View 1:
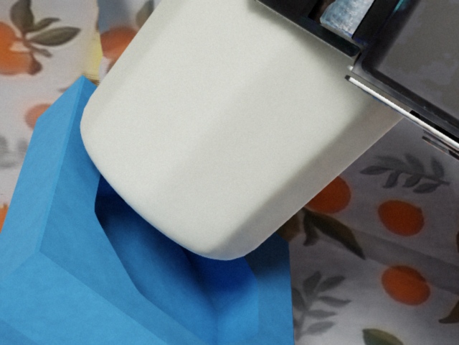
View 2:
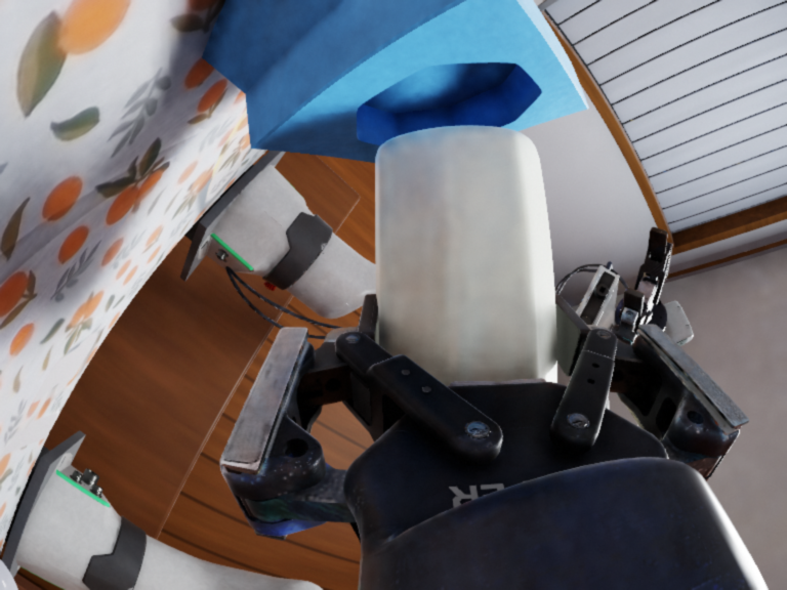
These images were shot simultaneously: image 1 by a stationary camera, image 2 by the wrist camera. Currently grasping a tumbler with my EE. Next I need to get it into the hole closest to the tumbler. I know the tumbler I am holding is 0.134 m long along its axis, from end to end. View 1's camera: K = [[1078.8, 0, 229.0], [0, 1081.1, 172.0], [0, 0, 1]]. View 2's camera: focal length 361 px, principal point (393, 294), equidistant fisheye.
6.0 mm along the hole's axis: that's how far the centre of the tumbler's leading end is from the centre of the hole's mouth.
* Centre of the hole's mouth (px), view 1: (181, 248)
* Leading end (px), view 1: (156, 189)
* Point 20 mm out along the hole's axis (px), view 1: (225, 211)
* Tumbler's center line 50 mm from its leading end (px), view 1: (263, 73)
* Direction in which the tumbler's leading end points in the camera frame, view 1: [-0.66, 0.71, 0.24]
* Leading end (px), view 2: (453, 143)
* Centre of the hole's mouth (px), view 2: (448, 113)
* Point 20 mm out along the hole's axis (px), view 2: (461, 161)
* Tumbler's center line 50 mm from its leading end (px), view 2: (462, 260)
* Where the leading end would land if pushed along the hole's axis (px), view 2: (450, 130)
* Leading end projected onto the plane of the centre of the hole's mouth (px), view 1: (144, 201)

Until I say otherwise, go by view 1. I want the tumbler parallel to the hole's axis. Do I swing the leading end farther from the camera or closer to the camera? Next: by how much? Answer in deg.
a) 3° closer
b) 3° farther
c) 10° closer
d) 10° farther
d

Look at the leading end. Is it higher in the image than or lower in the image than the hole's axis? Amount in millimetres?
Higher, 19 mm

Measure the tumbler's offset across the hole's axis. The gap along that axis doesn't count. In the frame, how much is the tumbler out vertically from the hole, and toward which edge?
19 mm, toward the top edge

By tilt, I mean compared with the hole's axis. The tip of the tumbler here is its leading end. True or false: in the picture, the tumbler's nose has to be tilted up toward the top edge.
True
